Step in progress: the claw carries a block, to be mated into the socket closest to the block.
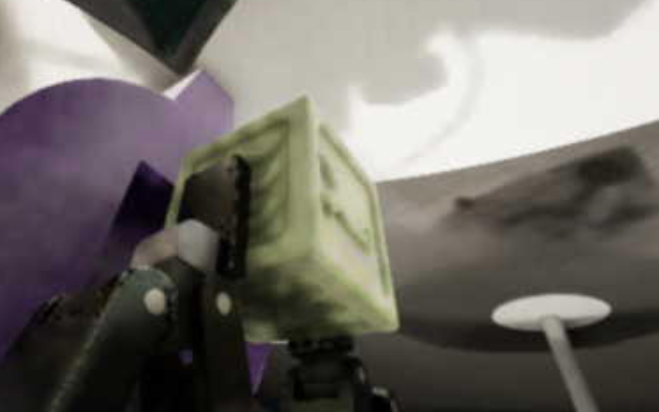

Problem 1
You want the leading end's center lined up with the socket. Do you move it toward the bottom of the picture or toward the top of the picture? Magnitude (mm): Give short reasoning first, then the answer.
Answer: Leading end at [217, 248], socket at [171, 250]
Gap along the axis ≈ 19.5 mm
Pushed straight in, it lands at [181, 258]
Its miss has a component of 9.7 px toward the bottom of the picture
Scale that way ≈ 2.55 px/mm
Offset = 9.7 / 2.55 = 3.8 mm
Answer: 3.8 mm up
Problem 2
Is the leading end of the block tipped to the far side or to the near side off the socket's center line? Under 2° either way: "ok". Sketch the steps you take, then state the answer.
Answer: If it were straight, the block would be seen about 50° from end-on
It's seen about 51° from end-on
Its tail end leans 51 - 50 = 1° to the far side, so its leading end points to the near side
Answer: ok
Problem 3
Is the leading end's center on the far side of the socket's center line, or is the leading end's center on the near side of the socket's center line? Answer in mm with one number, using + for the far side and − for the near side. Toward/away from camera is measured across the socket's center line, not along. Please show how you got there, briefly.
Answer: Leading end at [217, 248], socket at [171, 250]
Gap along the axis ≈ 19.5 mm
Pushed straight in, it lands at [181, 258]
Its miss has a component of 8.6 px to the far side
Scale that way ≈ 1.86 px/mm
Offset = 8.6 / 1.86 = 4.6 mm
Answer: 4.6
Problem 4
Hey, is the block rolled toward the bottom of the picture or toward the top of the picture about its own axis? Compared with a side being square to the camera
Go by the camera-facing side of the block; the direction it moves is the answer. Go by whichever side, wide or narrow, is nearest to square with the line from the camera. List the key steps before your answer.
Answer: Across its leading end, its midline runs from [205, 323] to [227, 190]
Square to the camera, that would run from [236, 322] to [200, 179]
So it's rolled about 35° toward the top of the picture
Answer: Up
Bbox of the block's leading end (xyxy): [142, 153, 263, 345]
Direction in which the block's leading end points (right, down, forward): [-0.80, 0.32, 0.51]
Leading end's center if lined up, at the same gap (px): [207, 240]
